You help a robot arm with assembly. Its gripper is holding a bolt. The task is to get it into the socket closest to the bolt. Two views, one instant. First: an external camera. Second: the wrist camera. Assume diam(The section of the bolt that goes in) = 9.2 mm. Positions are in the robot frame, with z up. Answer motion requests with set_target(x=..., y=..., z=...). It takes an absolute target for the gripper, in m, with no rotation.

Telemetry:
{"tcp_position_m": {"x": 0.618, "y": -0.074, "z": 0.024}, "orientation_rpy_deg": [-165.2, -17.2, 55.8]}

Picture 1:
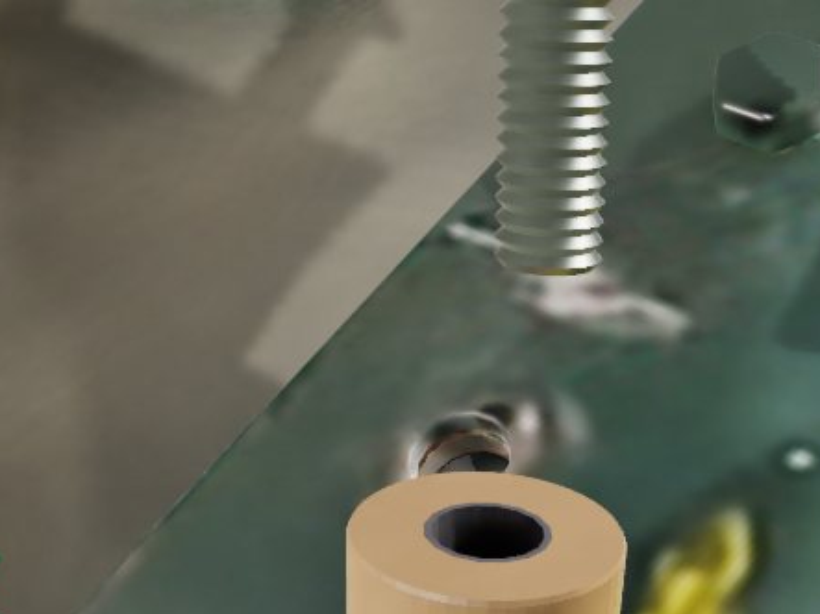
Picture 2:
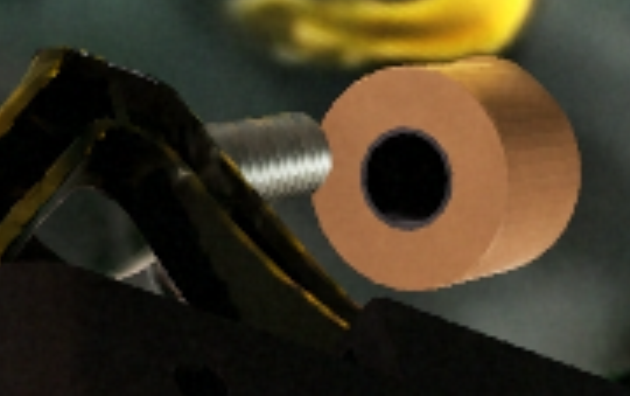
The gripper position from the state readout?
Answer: {"x": 0.618, "y": -0.074, "z": 0.024}
